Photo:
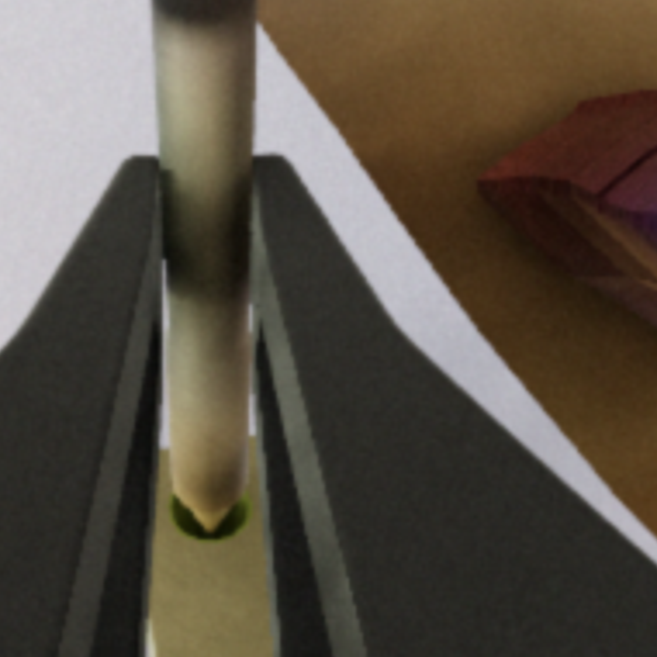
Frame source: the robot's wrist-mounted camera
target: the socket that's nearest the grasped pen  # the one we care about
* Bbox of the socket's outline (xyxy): [171, 476, 249, 540]
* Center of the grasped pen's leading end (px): (209, 528)
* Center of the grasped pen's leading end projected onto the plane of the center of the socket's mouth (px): (209, 530)
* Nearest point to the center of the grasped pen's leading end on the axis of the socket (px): (210, 505)
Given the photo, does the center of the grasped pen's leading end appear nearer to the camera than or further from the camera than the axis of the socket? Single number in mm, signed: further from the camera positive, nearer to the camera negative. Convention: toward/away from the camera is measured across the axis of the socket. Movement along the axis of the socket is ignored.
-3.9
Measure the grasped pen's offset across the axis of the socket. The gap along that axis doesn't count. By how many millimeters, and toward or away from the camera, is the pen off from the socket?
3.9 mm toward the camera.
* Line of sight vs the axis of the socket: 30 deg
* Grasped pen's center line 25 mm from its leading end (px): (209, 433)
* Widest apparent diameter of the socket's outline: 79 px
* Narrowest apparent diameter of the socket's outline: 64 px
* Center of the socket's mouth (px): (210, 507)
